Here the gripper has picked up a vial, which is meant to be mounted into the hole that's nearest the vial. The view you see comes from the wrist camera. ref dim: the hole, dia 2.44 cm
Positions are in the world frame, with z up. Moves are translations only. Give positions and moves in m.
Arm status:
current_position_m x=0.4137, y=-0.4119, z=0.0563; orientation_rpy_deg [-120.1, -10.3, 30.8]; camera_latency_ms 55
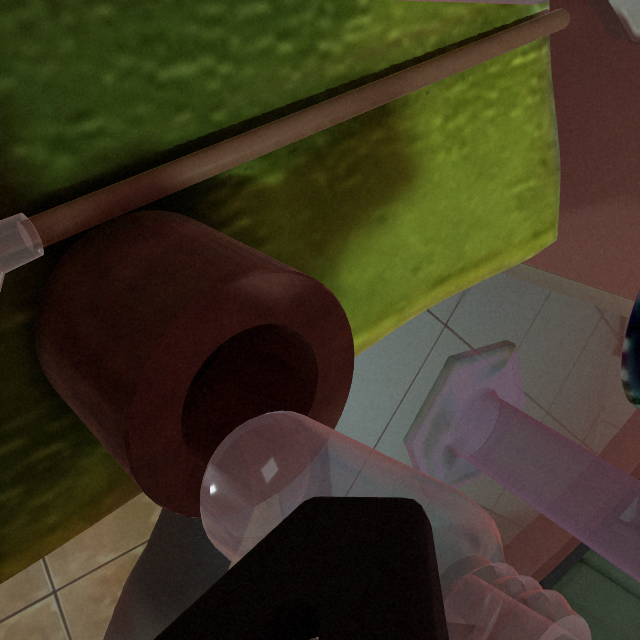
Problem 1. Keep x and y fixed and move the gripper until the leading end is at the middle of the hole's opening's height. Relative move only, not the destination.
x=0.0000, y=0.0000, z=-0.0035

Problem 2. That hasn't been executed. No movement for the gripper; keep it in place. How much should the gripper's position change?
x=0.0000, y=0.0000, z=0.0000
